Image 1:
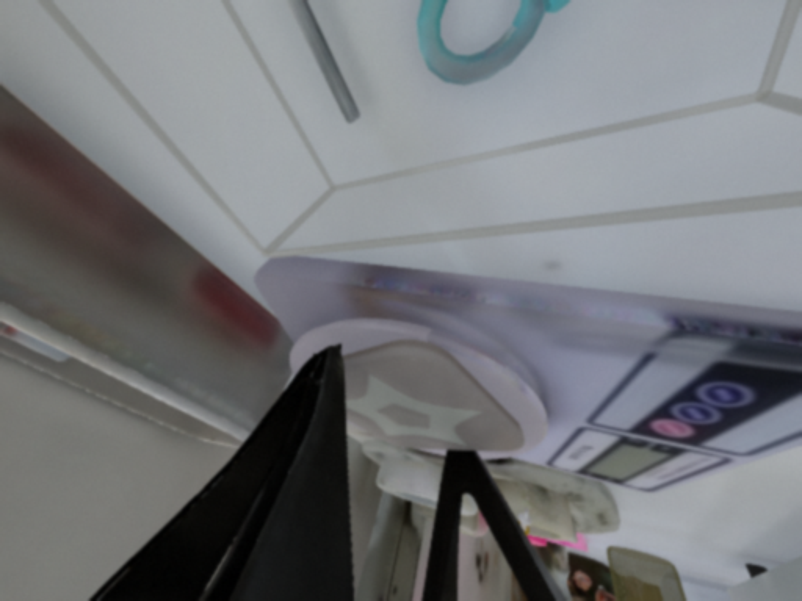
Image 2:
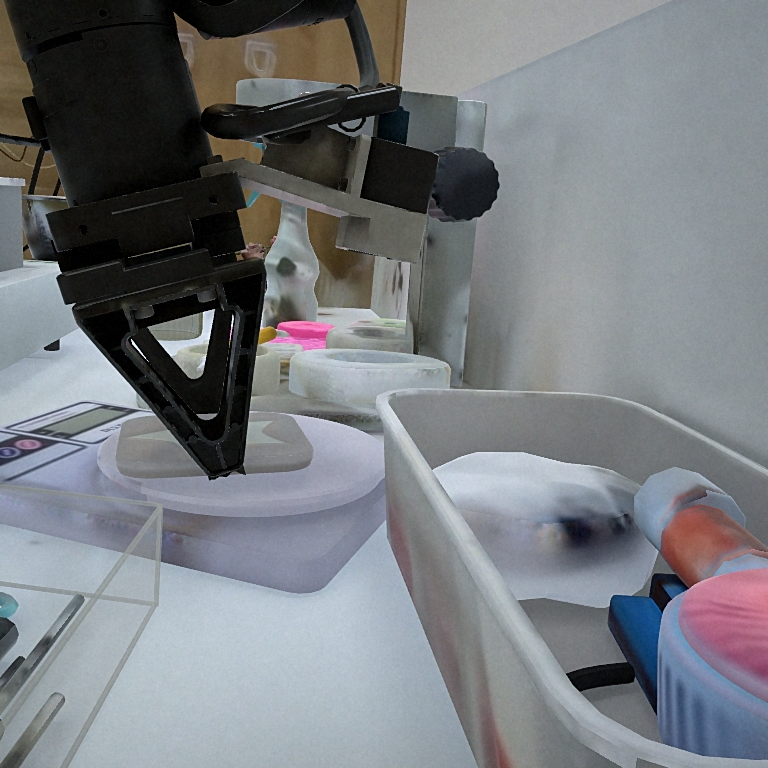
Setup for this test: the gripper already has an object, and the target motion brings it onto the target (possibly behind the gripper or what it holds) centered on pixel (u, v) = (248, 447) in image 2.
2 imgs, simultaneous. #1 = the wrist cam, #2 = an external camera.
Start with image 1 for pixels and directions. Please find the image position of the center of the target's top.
(404, 410)
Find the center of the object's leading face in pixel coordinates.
(408, 401)
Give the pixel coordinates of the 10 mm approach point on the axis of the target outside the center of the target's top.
(399, 431)
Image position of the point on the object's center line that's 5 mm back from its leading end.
(405, 413)
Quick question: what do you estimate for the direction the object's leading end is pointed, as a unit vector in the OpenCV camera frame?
[0.22, -0.71, 0.67]
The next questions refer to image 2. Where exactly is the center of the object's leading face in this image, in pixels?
(213, 449)
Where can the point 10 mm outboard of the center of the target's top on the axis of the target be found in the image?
(249, 425)
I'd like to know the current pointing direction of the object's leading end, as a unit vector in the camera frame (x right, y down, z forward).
[-0.03, 0.98, 0.18]
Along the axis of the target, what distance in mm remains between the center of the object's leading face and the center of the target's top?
4.3 mm
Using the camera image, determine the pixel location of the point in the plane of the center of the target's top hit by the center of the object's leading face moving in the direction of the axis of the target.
(213, 459)
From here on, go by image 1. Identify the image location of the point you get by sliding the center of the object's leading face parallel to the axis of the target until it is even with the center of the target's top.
(410, 392)
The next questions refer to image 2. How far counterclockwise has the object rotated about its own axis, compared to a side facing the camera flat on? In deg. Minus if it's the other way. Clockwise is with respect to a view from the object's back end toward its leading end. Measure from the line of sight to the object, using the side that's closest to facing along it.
3
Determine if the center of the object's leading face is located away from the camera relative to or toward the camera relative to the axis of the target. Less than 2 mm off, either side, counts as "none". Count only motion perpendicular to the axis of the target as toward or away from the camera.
toward
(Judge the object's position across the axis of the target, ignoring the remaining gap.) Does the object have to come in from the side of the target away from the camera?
No
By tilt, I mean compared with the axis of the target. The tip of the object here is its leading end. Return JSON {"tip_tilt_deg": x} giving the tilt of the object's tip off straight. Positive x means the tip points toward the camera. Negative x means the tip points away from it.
{"tip_tilt_deg": 2}
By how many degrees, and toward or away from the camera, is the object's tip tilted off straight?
2 degrees, toward the camera.
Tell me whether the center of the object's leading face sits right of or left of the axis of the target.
left
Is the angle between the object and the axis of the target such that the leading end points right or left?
right
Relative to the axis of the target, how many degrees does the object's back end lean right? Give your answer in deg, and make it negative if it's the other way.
-2
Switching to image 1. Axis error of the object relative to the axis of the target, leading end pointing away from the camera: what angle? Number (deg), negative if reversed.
0
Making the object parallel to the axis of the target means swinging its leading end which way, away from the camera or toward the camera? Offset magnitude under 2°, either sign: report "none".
none
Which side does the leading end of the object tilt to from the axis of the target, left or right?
left
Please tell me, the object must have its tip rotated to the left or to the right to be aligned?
To the right.
